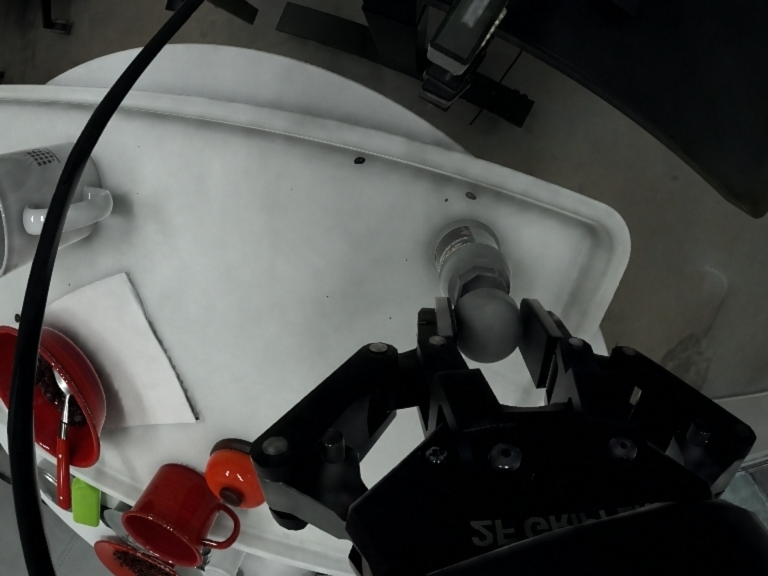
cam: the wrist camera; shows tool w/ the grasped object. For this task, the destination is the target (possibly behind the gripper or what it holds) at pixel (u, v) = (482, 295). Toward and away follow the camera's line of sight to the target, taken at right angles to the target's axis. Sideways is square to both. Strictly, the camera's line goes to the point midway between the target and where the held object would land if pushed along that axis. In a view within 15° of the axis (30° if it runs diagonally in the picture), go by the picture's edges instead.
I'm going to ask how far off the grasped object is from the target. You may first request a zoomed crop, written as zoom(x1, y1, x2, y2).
zoom(400, 250, 550, 400)
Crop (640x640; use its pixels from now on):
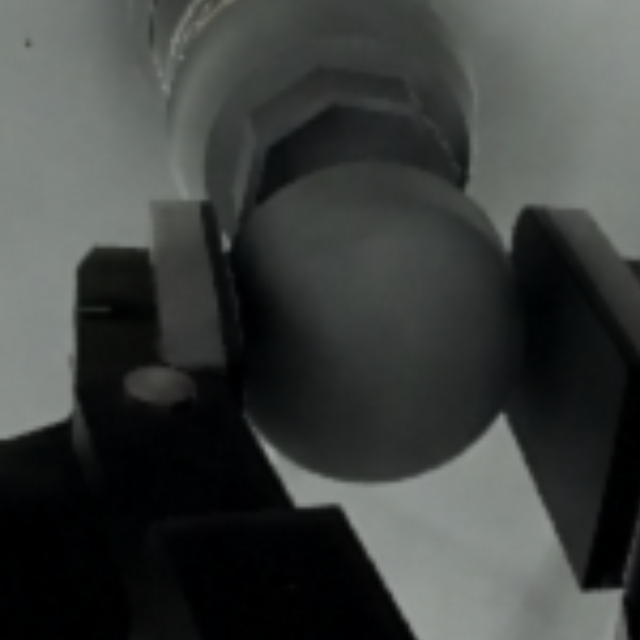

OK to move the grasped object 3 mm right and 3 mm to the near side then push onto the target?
No. Swing the grasped object's tail end 3° left and 7° to the far side, pivoting on its leading end. Then make that move, and push it straight on.
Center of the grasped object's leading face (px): [364, 313]
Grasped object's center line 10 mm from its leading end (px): [382, 349]
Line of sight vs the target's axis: 25°
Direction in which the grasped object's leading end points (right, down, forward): [0.07, -0.25, 0.97]
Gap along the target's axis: 22 mm
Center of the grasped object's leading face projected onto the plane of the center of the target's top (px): [334, 223]
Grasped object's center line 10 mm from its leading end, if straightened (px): [380, 362]
